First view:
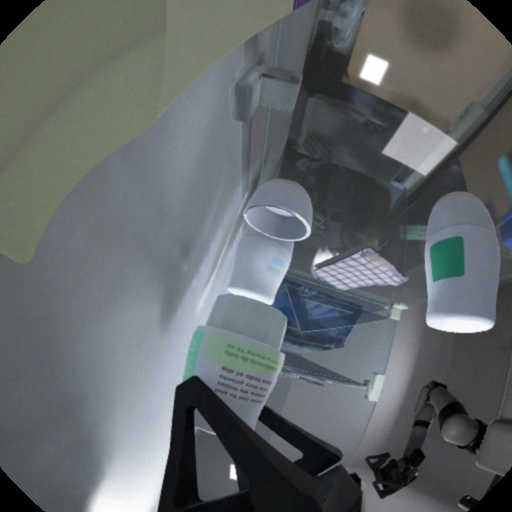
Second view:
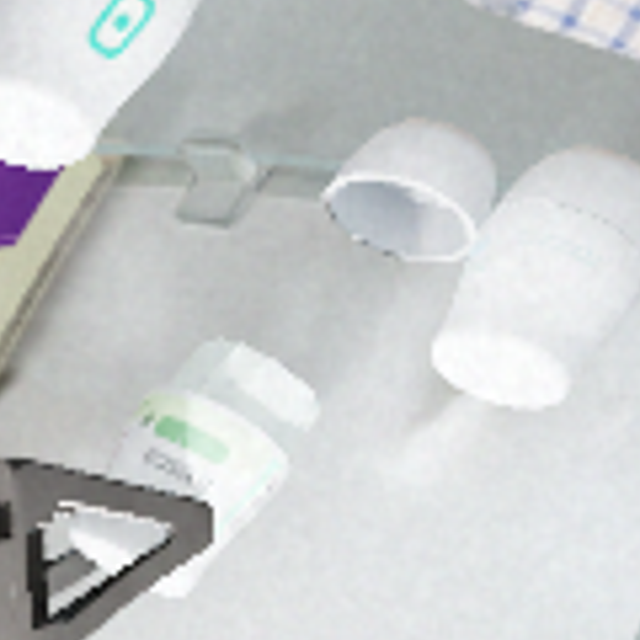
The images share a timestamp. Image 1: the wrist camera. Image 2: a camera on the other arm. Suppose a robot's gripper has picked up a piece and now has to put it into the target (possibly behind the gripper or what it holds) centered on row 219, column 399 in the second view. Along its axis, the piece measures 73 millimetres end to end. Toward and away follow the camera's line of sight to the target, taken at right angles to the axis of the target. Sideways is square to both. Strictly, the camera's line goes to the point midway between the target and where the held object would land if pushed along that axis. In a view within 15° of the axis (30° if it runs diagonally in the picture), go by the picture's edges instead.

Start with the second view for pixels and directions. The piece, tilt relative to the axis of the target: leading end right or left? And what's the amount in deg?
10 deg right

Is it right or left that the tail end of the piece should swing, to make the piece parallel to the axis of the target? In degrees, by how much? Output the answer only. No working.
10 deg right

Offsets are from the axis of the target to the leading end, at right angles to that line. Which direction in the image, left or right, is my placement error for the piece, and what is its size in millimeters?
Left, 15.0 mm

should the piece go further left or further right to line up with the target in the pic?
further right
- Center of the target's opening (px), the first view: (276, 224)
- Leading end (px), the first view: (251, 310)
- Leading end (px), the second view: (260, 378)
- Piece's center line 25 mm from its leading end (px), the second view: (213, 440)
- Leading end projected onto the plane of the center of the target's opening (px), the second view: (353, 210)
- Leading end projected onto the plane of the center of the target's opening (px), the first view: (282, 216)

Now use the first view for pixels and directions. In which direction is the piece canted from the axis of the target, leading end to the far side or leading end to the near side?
Far side
